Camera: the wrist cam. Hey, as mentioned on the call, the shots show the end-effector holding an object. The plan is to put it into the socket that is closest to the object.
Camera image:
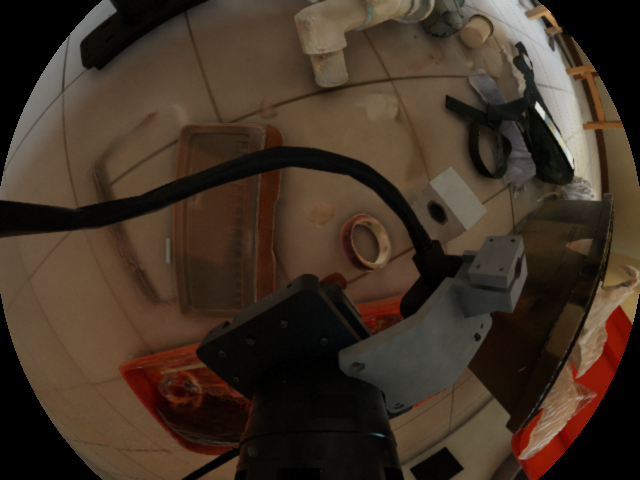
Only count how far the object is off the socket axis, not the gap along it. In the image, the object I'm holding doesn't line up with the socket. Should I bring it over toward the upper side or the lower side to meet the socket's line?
lower

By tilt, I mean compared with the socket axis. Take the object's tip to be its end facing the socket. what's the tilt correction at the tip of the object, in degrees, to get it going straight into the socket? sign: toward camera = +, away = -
-9°

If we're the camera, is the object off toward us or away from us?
away from us
